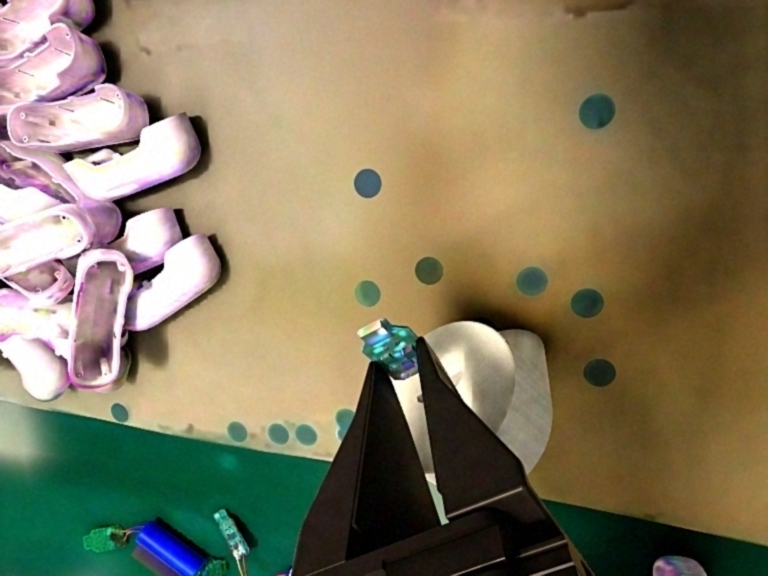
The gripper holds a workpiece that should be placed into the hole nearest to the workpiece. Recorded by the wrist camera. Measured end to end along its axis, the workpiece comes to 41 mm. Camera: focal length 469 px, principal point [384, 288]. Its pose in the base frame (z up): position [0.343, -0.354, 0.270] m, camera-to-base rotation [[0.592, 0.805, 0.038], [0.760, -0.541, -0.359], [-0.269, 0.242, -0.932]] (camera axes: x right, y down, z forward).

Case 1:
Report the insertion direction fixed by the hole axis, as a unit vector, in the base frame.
[0.84, 0.00, -0.54]
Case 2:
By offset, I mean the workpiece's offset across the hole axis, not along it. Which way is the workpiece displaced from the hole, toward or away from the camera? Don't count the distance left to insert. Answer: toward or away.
toward
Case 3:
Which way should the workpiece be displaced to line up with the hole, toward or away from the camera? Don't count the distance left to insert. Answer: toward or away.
away
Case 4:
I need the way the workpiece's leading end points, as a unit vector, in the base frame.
[0.75, -0.17, -0.64]
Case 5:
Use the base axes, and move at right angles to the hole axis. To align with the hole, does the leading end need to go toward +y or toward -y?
-y
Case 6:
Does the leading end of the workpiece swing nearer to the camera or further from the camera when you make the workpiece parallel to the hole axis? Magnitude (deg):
12 degrees nearer
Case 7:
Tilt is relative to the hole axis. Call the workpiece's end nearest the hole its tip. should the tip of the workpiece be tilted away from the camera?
no
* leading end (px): [418, 372]
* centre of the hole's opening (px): [440, 390]
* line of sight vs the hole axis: 45 degrees
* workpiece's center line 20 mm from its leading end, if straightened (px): [388, 349]
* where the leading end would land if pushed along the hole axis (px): [446, 393]
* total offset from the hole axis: 0.38 cm
